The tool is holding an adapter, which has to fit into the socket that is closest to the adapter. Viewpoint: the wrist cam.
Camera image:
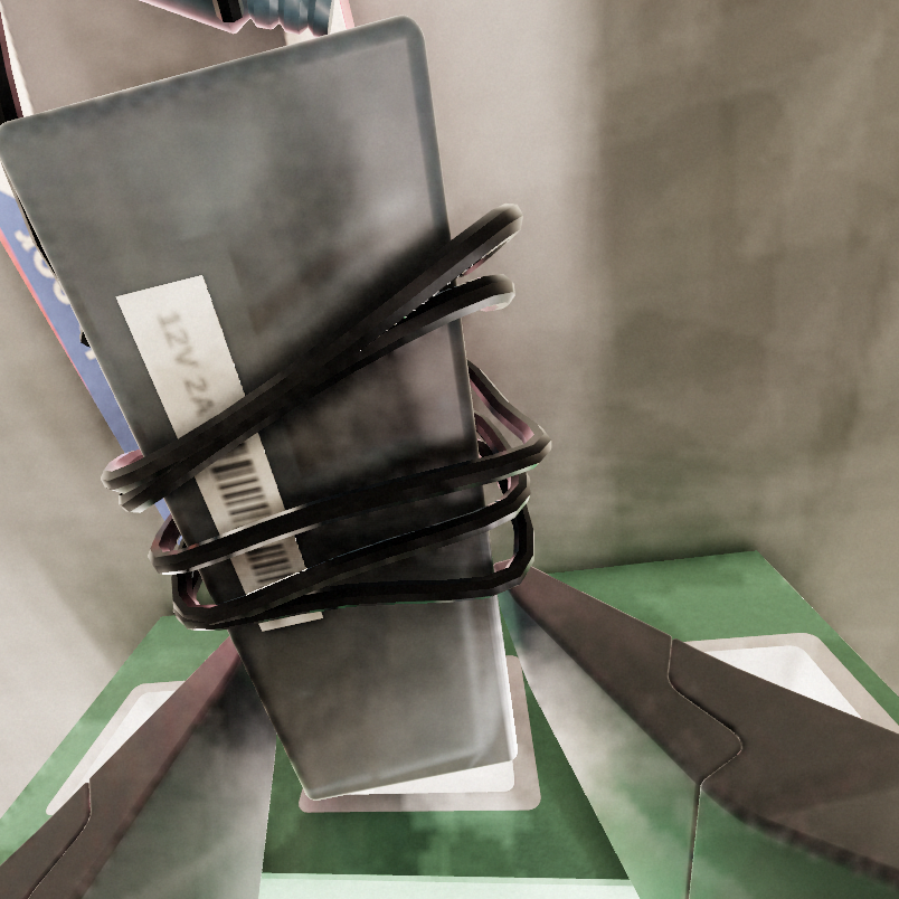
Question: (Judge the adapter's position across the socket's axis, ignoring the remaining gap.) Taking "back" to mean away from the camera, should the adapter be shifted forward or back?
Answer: back
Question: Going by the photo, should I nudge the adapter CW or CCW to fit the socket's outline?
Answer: Nudge it 11° CW.
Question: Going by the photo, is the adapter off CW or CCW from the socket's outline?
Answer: It's off 11° CCW.
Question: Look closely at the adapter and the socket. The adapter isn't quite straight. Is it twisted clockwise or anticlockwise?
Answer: anticlockwise
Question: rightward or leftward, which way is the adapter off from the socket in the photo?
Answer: leftward
